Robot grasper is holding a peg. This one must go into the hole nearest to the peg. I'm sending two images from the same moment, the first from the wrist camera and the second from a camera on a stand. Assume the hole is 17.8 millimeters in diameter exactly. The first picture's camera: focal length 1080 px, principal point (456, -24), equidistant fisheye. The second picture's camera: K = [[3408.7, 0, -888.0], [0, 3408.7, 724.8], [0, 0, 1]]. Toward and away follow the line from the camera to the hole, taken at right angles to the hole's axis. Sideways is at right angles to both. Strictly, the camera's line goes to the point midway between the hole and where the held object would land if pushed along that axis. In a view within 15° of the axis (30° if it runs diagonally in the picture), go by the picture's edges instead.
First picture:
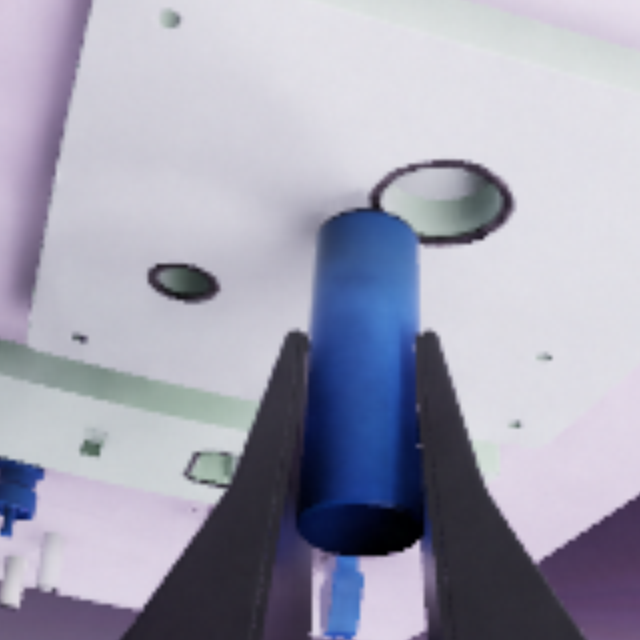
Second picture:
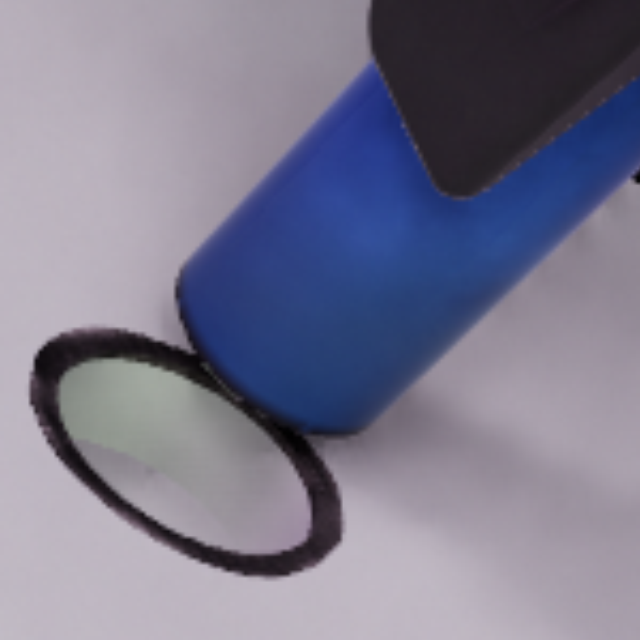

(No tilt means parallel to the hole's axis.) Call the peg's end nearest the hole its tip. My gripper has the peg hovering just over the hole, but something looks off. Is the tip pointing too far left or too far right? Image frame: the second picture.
Too far left.
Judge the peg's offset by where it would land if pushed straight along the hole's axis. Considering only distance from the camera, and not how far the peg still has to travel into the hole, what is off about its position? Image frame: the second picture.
It is too far from the camera
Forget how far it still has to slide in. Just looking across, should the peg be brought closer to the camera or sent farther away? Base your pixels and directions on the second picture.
closer
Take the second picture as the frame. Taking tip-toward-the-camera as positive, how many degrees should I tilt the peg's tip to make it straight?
5 degrees
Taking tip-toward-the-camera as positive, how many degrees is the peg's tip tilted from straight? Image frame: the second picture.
-5 degrees
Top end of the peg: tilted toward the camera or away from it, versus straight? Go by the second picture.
Toward
